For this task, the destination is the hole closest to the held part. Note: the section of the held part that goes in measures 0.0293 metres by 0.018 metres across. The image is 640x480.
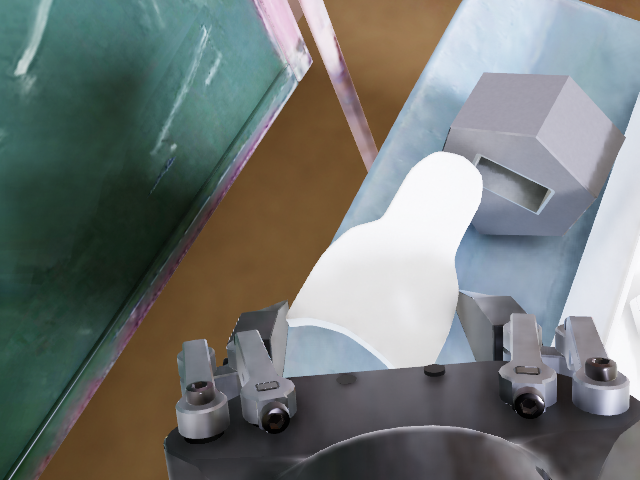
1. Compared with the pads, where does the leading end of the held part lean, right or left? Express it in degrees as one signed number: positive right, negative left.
+34

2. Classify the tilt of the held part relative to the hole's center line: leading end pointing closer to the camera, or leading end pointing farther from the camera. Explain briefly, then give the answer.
Leading end at [459, 164]
50 mm back along its center line: [396, 271]
If it were straight, that would be at [399, 265]
The difference has a component of 7.2 px farther from the camera
At about 1.02 px/mm, that's 7.2 / 1.02 = 7.1 mm
Its rear end leans asin(7.1 / 50) = 8° that way, so its leading end points closer to the camera
Final answer: closer

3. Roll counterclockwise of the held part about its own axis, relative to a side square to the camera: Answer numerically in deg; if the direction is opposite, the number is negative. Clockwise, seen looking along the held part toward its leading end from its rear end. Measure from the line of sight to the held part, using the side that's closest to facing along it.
+4
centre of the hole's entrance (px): [508, 184]
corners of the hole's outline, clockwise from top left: [479, 155], [552, 190], [536, 213], [468, 179]
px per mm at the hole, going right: 2.6
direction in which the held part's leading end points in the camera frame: [0.52, -0.83, 0.22]
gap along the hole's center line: 2.8 mm
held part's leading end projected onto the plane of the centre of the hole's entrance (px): [462, 159]
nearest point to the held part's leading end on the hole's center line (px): [505, 189]
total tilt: 8°
